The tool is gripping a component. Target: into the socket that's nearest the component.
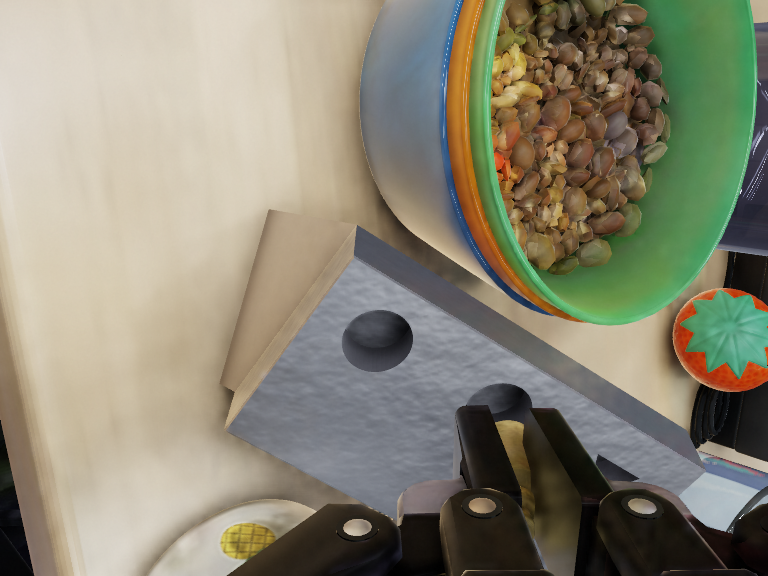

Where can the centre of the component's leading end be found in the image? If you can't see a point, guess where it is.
(503, 442)
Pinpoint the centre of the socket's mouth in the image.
(498, 412)
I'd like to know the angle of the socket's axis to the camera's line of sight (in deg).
37.3
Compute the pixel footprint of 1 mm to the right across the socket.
4.2
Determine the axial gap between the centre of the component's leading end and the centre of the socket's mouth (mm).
22.1
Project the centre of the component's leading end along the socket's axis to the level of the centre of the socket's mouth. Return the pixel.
(493, 383)
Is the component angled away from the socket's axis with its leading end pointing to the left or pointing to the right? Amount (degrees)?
3.3° right
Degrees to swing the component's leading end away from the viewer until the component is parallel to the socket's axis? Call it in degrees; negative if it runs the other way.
-1.2
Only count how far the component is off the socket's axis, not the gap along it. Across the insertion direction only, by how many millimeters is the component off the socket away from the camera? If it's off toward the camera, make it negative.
-8.6 mm
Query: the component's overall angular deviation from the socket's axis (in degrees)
3.5
